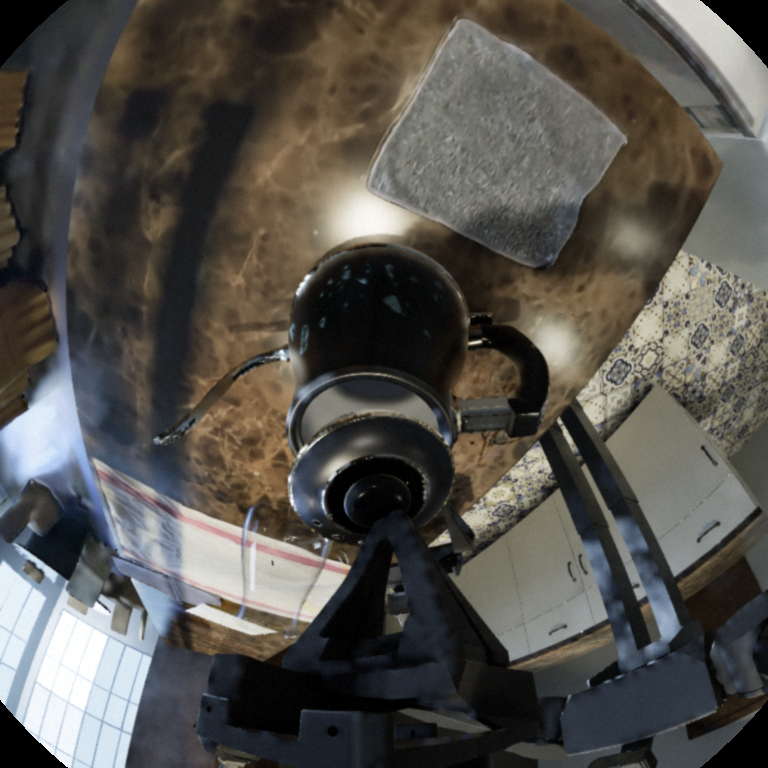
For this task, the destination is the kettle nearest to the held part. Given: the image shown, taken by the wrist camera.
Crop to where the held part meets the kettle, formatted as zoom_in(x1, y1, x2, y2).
zoom_in(220, 290, 540, 610)
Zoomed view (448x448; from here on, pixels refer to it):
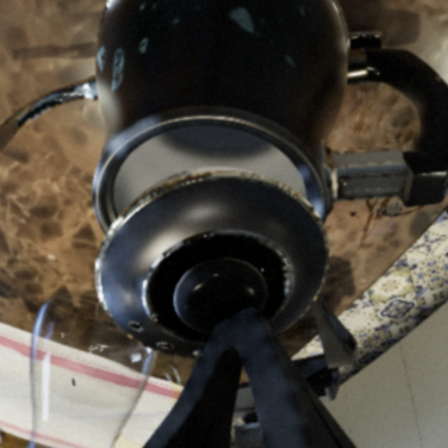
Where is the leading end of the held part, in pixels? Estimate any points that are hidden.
[209, 253]
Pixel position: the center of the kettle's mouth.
[208, 215]
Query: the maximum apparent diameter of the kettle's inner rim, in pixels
219 px
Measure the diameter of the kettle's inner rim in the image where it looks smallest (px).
161 px
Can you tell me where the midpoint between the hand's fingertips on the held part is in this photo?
[238, 316]
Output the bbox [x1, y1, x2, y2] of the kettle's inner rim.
[100, 122, 318, 284]
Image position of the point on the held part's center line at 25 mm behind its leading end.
[221, 299]
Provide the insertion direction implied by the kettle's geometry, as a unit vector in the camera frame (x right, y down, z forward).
[0.02, -0.55, 0.84]
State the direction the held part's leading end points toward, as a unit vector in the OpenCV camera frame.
[-0.18, -0.38, 0.91]
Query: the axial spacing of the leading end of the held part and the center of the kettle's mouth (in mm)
17.8 mm
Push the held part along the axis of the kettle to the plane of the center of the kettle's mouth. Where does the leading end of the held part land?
[212, 219]
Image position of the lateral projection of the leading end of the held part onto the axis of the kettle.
[205, 250]
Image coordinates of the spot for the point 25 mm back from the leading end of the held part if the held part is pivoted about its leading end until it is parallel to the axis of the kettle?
[205, 309]
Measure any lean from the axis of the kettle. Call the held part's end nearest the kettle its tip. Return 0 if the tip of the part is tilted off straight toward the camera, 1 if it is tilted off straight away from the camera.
1
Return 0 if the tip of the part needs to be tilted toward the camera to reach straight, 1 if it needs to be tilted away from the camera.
0
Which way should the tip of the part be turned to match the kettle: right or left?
Right
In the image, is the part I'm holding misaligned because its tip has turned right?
No
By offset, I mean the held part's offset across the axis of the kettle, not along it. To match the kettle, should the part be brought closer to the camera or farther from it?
Closer
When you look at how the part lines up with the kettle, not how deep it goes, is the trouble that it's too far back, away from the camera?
Yes
